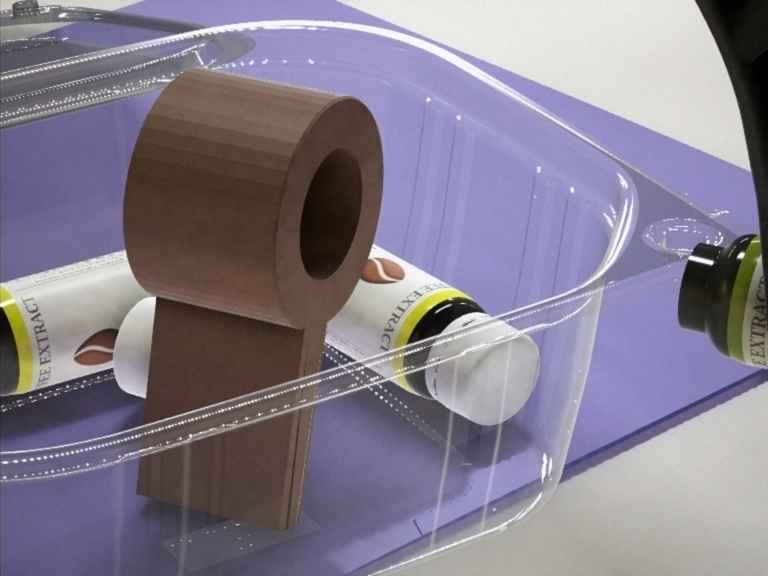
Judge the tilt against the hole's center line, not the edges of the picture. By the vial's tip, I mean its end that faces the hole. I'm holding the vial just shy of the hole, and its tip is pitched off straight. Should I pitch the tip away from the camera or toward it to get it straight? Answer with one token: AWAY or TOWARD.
AWAY
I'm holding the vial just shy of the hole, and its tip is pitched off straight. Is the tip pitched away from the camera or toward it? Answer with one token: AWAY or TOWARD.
TOWARD
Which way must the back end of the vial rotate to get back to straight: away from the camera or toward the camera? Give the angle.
Toward the camera, 3°
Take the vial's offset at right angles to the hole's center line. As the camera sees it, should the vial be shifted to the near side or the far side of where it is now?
the far side
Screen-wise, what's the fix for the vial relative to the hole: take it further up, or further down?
Take it further down on the screen.
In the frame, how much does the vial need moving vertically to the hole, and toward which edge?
1 mm, toward the bottom edge
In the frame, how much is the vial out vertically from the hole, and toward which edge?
1 mm, toward the top edge
